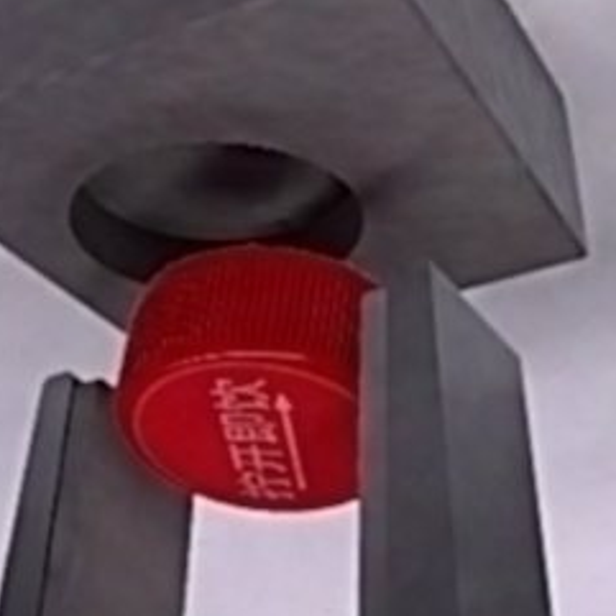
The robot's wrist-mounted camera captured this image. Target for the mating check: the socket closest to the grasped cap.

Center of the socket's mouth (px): [215, 226]
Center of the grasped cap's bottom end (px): [275, 342]
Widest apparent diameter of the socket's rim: 296 px
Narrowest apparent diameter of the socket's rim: 153 px
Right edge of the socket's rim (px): [364, 228]
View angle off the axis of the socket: 59 degrees
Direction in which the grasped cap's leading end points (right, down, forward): [0.08, -0.64, 0.76]
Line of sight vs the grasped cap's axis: 51 degrees

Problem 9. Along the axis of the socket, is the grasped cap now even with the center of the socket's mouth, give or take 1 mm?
No
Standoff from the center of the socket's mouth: 13.0 mm
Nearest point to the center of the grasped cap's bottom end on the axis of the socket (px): [213, 335]
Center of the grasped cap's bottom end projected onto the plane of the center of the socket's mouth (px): [275, 233]
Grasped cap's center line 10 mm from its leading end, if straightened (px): [276, 432]

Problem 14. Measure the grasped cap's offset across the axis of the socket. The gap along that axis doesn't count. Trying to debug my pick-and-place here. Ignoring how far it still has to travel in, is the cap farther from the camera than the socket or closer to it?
Farther

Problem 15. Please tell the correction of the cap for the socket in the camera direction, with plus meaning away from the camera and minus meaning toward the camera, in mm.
-1.4 mm

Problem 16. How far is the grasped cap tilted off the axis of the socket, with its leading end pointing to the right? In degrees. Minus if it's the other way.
8

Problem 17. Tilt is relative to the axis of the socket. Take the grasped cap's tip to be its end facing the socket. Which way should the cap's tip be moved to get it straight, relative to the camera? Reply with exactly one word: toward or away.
toward

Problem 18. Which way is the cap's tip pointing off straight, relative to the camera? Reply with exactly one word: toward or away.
away
